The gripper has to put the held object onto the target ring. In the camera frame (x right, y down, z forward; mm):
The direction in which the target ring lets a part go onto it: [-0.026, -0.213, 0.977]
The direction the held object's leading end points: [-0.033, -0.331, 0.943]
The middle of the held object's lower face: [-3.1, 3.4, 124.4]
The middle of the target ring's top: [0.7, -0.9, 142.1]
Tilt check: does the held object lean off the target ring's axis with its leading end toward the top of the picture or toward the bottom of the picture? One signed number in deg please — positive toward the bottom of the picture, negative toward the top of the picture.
-7
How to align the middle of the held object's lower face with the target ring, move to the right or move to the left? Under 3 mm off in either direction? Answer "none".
right
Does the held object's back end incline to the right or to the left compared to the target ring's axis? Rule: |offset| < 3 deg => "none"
none
